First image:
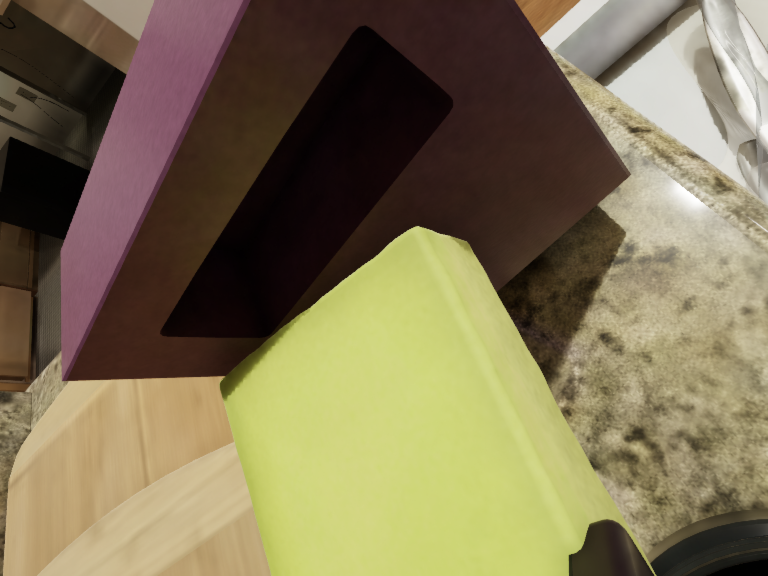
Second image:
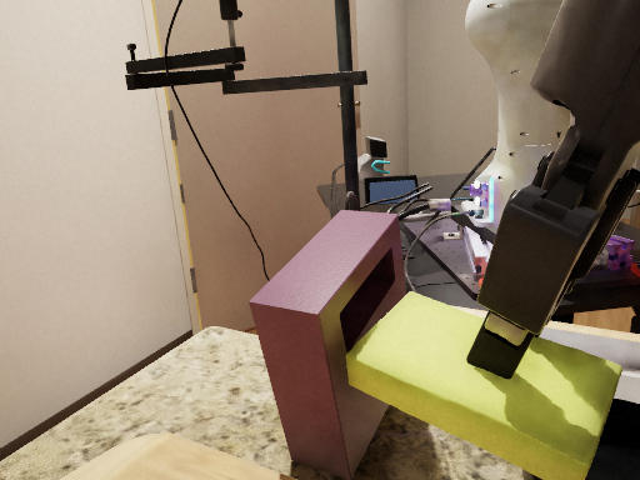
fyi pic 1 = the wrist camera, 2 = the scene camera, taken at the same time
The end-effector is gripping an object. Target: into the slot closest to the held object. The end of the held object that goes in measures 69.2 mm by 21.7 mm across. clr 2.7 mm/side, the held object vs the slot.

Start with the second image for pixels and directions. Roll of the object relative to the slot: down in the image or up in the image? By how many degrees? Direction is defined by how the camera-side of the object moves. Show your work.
Across its leading end, its midline runs from [344, 369] to [407, 303]
Matched to the slot, that would run from [344, 370] to [407, 302]
So it's rolled about 1° up in the image
So: up, 1 deg

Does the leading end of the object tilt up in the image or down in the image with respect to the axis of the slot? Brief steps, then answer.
Leading end at [378, 333]
50 mm back along its center line: [462, 369]
If it were straight, that would be at [468, 351]
The difference has a component of 18.9 px down in the image
At about 1.99 px/mm, that's 18.9 / 1.99 = 9.5 mm
Its back end leans asin(9.5 / 50) = 11° that way, so its leading end points up in the image
So: up

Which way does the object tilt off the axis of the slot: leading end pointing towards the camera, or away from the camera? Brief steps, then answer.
If it were straight, the object would be seen about 69° from end-on
It's seen about 67° from end-on
Its back end leans 69 - 67 = 2° towards the camera, so its leading end points away from the camera
So: away

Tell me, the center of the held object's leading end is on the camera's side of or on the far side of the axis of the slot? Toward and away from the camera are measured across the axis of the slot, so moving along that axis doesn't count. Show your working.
The second image: leading end at [378, 333], slot at [370, 295]
The first image: leading end at [328, 313], slot at [295, 229]
Let g be the gap along the axis, d the offset away from the second image's camera, and s the offset downward in the second image
s ≈ 20.4 mm
In the second image it looks 7.5 mm out along the axis: 0.92 g + 0.38 d - 0.01 s = 7.5
In the first image it looks -0.9 mm across the axis (right is positive): 1.0 d + 0.03 s = -0.9
Solving: g = 9.0 mm, d = -1.5 mm
So: camera's side

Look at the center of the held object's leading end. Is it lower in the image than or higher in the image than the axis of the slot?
lower

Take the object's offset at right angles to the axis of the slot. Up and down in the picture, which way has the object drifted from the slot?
Down

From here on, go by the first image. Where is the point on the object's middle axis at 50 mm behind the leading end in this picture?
[417, 543]

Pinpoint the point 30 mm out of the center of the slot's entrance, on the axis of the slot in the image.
[350, 352]

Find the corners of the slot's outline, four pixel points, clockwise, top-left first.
[355, 13], [459, 104], [265, 340], [157, 335]

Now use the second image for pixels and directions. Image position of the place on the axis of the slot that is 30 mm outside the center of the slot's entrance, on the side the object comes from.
[420, 303]

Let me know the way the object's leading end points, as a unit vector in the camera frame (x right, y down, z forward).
[-0.80, -0.27, 0.54]

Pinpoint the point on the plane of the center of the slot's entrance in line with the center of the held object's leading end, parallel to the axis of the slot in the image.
[363, 330]

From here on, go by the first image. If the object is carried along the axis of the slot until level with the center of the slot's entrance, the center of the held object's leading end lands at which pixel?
[316, 284]

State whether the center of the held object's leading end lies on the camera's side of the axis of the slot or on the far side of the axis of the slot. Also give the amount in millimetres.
far side, 20.5 mm

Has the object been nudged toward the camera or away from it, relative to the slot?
Away from it
